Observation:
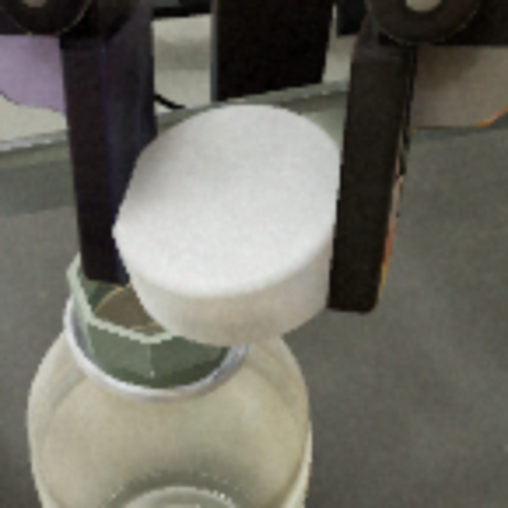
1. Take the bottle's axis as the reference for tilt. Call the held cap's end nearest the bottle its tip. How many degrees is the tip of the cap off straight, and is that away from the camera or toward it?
3.9°, away from the camera
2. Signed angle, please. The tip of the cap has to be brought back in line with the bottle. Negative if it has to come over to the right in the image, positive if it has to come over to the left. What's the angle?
10.4°
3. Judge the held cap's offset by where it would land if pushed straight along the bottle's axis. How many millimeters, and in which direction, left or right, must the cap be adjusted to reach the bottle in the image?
13.3 mm, left
